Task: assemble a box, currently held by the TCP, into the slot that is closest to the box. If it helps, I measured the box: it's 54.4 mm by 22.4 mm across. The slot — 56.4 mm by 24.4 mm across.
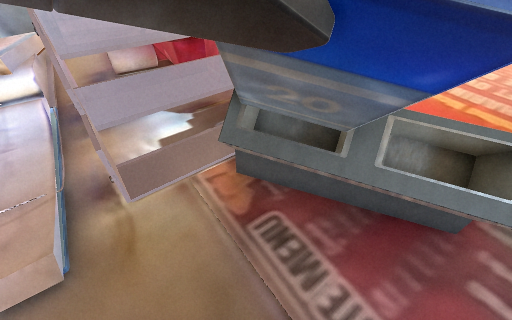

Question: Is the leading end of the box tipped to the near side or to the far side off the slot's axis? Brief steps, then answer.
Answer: Leading end at (299, 95)
50 mm back along its center line: (324, 42)
If it were straight, that would be at (297, 33)
The difference has a component of 11.7 px to the near side
At about 3.4 px/mm, that's 11.7 / 3.4 = 3.4 mm
Its back end leans asin(3.4 / 50) = 4° that way, so its leading end points to the far side
Final answer: far side

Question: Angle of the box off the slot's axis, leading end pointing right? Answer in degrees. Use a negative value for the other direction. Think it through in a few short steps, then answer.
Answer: Leading end at (299, 95)
50 mm back along its center line: (324, 42)
If it were straight, that would be at (297, 33)
The difference has a component of 25.7 px right
At about 3.71 px/mm, that's 25.7 / 3.71 = 6.9 mm
Its back end leans asin(6.9 / 50) = 8° that way, so its leading end points left
Final answer: -8

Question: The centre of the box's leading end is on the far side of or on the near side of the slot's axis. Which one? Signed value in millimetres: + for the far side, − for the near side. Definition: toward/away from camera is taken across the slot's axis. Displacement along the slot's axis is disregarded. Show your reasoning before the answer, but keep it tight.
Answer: Leading end at (299, 95), slot at (294, 118)
Gap along the axis ≈ 12.0 mm
Pushed straight in, it lands at (299, 103)
Its miss has a component of 14.1 px to the far side
Scale that way ≈ 1.8 px/mm
Offset = 14.1 / 1.8 = 7.8 mm
Final answer: 7.8

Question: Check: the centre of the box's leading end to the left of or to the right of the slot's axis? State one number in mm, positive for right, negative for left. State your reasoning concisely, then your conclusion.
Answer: Leading end at (299, 95), slot at (294, 118)
Gap along the axis ≈ 12.0 mm
Pushed straight in, it lands at (299, 103)
Its miss has a component of 5.2 px right
Scale that way ≈ 1.88 px/mm
Offset = 5.2 / 1.88 = 2.8 mm
Final answer: 2.8

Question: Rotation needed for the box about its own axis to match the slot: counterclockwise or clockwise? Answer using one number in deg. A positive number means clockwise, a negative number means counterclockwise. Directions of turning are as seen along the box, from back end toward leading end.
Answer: 1

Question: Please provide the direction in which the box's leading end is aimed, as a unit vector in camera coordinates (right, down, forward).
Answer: [0.05, 0.02, 1.00]
